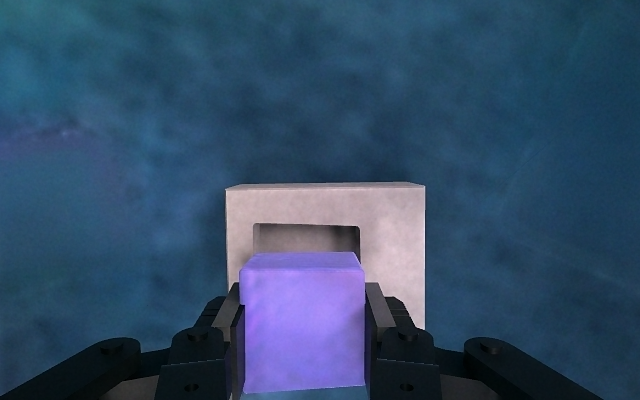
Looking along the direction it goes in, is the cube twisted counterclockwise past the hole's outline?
Yes.
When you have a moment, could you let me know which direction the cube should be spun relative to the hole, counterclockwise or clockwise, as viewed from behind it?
Clockwise
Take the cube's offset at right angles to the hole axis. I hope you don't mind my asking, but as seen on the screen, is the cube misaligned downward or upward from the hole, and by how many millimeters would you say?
Downward, 5.6 mm
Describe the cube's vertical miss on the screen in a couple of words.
Too far down
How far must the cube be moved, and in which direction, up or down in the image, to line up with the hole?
5.6 mm up
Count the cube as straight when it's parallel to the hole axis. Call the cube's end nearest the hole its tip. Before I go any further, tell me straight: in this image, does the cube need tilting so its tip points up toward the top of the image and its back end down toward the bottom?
Yes
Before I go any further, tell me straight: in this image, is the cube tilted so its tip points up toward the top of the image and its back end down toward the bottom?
No
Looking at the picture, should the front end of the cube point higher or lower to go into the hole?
higher
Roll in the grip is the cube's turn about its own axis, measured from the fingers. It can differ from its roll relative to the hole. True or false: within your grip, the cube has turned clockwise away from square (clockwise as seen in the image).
False
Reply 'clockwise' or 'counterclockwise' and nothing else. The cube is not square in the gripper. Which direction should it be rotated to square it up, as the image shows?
clockwise
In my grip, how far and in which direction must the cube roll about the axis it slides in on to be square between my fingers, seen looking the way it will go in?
3° clockwise
